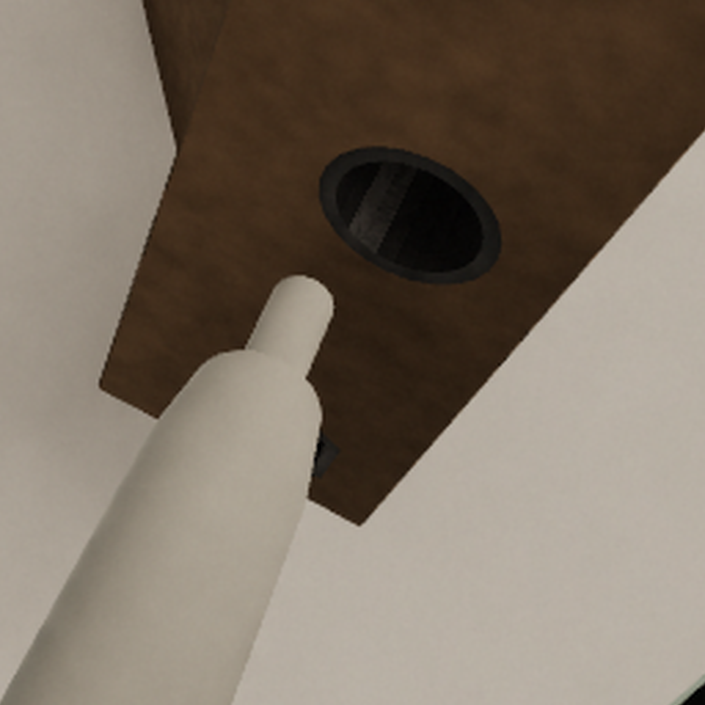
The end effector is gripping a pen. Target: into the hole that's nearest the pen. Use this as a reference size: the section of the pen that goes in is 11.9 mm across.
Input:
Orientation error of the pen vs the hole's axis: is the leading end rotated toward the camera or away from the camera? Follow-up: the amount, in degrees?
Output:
away, 21°

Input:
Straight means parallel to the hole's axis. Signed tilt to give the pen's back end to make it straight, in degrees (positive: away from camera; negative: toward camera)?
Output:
+21°

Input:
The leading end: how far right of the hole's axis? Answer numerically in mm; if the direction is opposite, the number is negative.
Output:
-4.8

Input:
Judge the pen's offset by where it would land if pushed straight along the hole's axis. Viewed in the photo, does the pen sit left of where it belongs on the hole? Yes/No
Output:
Yes

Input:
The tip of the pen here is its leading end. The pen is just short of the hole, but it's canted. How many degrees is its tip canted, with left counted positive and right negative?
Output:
+2°

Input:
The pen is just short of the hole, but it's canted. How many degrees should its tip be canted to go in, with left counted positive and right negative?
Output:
-2°

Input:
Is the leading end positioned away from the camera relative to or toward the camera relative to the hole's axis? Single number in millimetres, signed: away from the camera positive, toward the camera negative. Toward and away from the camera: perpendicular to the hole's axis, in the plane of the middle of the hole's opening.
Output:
-4.1

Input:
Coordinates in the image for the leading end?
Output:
[302, 302]

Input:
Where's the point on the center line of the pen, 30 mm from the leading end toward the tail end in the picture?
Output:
[185, 556]

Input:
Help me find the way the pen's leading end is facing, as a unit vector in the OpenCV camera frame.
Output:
[0.22, -0.53, 0.82]

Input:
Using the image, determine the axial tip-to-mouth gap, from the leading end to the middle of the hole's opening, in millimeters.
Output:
16.0 mm

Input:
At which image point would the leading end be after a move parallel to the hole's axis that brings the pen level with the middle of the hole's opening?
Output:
[374, 168]
